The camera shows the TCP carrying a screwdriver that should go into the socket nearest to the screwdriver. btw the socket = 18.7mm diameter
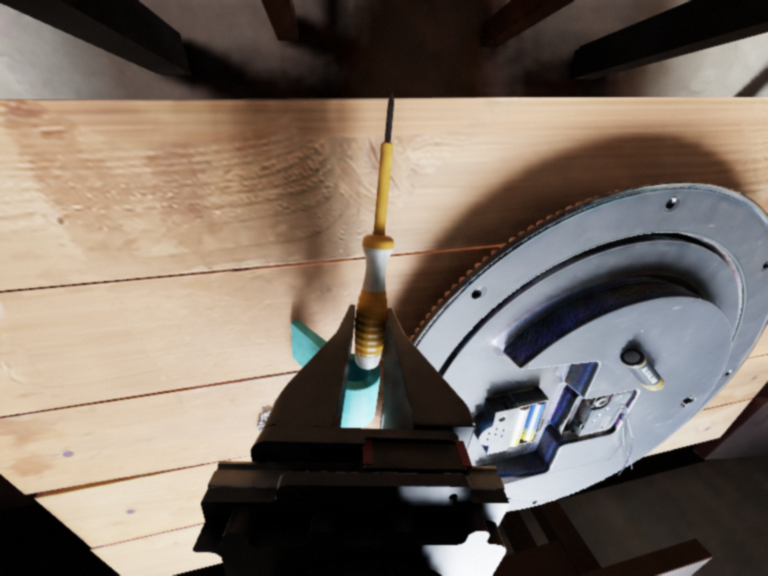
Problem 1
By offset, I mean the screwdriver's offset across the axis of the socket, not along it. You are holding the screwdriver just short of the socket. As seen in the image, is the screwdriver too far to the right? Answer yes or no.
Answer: Yes

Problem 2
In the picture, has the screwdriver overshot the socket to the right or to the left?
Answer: It has overshot to the right.

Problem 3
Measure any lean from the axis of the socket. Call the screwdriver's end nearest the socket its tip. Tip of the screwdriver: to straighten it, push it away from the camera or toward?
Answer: Away

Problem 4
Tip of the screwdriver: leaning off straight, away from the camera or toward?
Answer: Toward

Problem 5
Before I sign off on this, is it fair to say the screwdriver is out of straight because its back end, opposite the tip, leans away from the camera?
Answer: Yes
